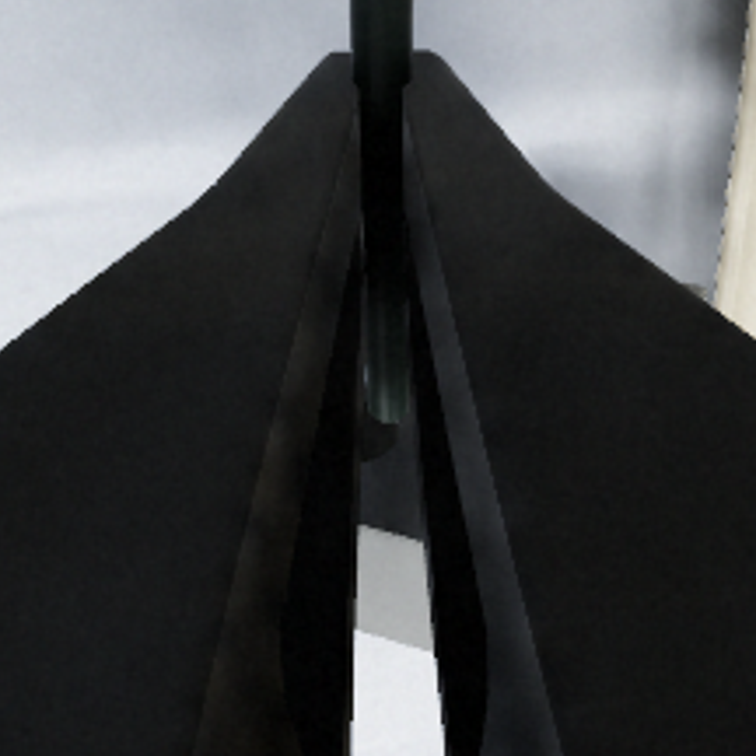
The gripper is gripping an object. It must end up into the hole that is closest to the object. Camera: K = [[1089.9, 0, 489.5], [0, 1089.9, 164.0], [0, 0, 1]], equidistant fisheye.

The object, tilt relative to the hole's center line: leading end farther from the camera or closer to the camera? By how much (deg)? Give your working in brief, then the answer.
If it were straight, the object would be seen about 39° from end-on
It's seen about 37° from end-on
Its rear end leans 39 - 37 = 2° closer to the camera, so its leading end points farther from the camera
Answer: farther, 2 degrees

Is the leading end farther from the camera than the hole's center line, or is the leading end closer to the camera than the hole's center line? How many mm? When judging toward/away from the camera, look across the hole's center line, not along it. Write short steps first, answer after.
Leading end at [388, 410], hole at [360, 429]
Gap along the axis ≈ 3.7 mm
Pushed straight in, it lands at [392, 432]
Its miss has a component of 7.8 px closer to the camera
Scale that way ≈ 7.47 px/mm
Offset = 7.8 / 7.47 = 1.0 mm
Answer: closer, 1.0 mm

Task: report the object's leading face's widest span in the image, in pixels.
42 px

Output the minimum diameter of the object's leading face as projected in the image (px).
33 px

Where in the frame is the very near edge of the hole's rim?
[366, 461]

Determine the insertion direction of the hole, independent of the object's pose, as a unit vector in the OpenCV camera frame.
[0.04, 0.78, 0.63]

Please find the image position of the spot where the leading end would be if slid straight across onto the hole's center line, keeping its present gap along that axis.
[356, 408]
